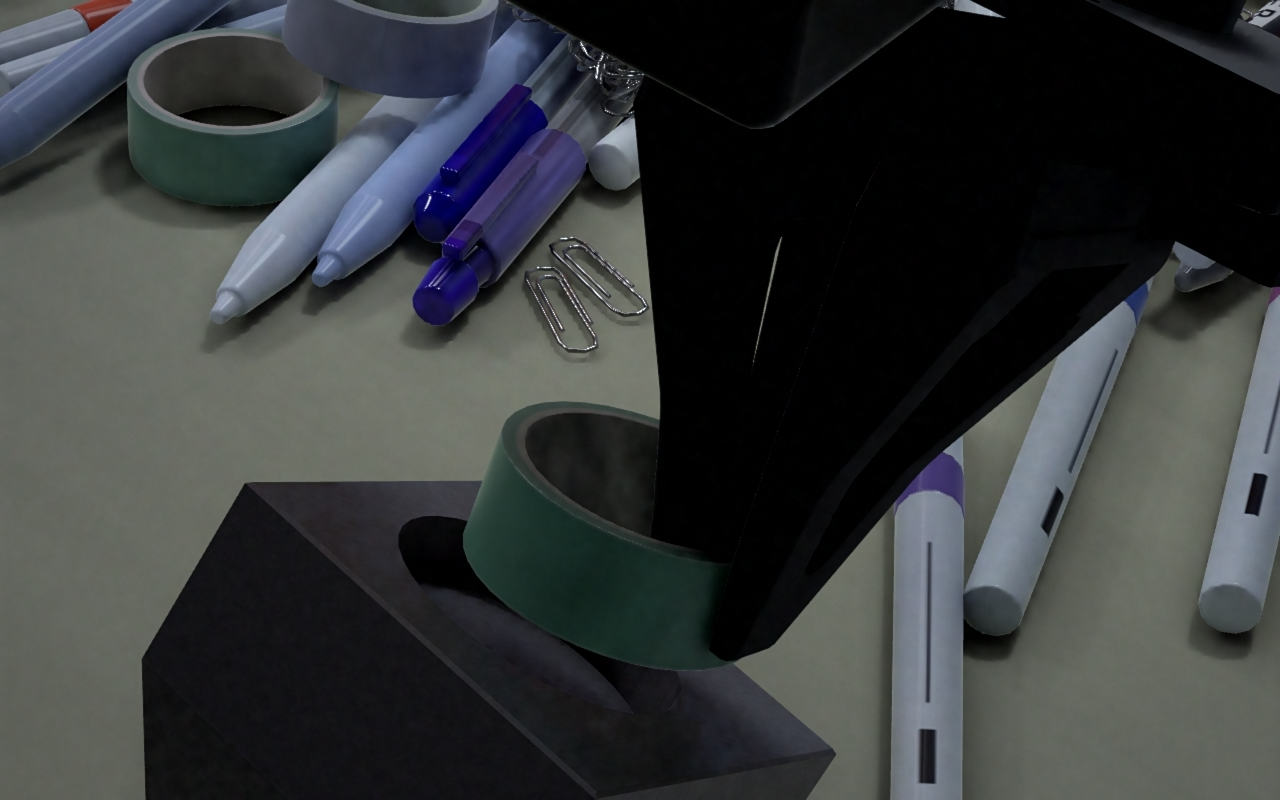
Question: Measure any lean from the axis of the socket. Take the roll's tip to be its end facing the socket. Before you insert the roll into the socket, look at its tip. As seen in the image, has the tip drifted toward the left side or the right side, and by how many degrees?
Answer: The right side, 10.0 degrees
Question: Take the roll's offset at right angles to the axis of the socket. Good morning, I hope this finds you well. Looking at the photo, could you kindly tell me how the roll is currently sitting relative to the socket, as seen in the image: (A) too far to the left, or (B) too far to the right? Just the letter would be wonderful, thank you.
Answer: B
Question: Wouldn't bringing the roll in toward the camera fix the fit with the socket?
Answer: No
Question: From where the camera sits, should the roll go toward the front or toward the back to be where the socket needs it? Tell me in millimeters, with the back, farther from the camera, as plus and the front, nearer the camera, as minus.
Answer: +6 mm
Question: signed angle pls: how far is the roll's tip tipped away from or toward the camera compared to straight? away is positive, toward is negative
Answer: +6.7°
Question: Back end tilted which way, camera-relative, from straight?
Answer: Toward the camera.
